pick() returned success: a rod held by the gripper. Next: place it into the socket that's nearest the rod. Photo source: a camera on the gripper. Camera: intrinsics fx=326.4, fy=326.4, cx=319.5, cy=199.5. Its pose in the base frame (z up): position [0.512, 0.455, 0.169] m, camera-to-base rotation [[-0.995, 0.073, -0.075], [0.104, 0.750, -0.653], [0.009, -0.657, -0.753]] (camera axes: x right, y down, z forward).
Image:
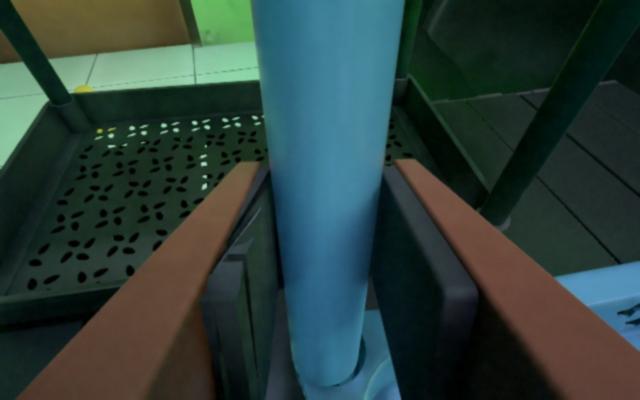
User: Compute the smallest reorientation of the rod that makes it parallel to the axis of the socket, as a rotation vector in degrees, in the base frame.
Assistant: [-16, 1, 0]
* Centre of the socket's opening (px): (332, 348)

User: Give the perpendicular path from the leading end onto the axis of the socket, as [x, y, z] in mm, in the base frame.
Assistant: [-2.7, -3.6, 0.0]
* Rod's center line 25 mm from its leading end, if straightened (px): (327, 319)

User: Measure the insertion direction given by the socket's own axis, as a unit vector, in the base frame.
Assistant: [0.00, 0.00, -1.00]

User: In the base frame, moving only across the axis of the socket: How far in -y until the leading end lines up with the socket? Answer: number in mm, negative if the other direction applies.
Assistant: 3.6

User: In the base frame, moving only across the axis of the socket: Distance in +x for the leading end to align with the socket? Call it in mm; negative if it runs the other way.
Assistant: -2.7

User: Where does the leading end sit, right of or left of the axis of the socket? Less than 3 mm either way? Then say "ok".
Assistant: ok
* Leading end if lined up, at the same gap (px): (333, 340)

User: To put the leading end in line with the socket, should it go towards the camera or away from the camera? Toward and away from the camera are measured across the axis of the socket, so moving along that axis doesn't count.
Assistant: Away

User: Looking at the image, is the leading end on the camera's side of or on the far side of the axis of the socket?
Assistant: Camera's side
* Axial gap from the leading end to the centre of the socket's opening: 7.0 mm
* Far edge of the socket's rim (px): (335, 315)
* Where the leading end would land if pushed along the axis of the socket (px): (324, 362)

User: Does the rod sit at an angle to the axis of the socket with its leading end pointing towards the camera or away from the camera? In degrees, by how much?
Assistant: 15.7 deg towards

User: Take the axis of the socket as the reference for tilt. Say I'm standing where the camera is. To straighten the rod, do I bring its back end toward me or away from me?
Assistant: Toward
